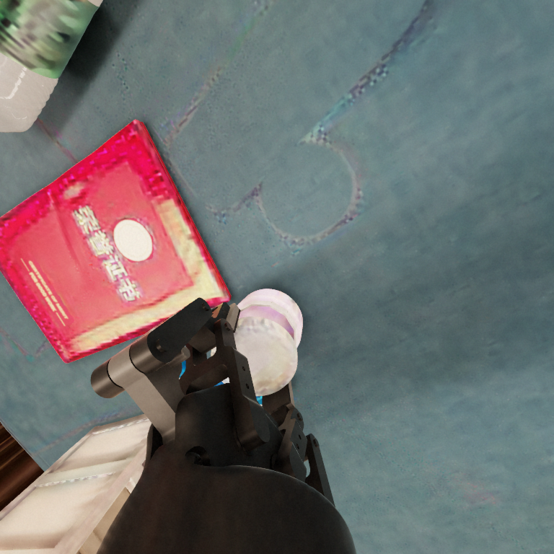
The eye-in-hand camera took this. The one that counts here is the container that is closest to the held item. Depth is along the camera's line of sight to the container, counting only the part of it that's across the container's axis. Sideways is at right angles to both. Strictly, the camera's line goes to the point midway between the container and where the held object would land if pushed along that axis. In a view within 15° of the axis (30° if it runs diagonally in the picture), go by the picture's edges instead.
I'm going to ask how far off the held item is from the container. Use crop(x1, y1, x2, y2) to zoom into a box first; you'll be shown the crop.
crop(180, 290, 310, 420)
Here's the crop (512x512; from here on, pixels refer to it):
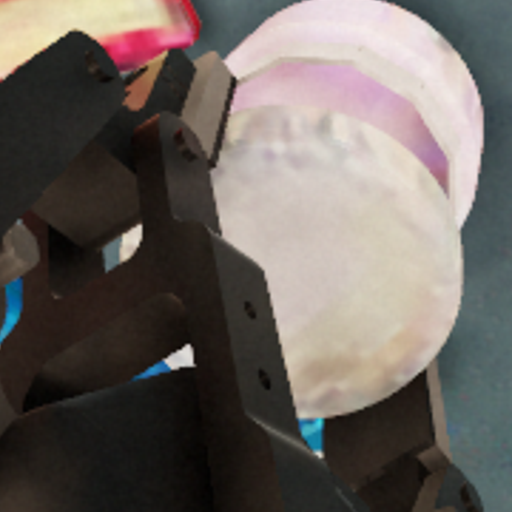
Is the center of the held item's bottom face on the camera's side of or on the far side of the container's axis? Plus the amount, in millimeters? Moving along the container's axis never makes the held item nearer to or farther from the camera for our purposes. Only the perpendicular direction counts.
4.1 mm to the far side
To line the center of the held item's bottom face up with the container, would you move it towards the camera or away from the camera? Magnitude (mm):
4.1 mm towards
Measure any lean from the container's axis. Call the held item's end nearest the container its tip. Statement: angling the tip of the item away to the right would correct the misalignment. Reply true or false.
true
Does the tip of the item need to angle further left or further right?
Further right
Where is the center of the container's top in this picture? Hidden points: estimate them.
(323, 182)
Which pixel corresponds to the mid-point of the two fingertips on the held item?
(282, 224)
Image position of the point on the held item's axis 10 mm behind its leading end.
(287, 286)
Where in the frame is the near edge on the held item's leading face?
(362, 118)
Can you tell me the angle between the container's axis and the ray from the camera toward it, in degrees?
33
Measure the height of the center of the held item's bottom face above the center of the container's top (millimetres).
17.8
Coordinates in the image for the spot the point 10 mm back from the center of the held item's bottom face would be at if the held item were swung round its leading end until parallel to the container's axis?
(279, 282)
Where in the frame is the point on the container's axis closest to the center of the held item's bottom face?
(298, 230)
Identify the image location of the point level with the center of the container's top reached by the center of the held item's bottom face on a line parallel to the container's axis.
(320, 200)
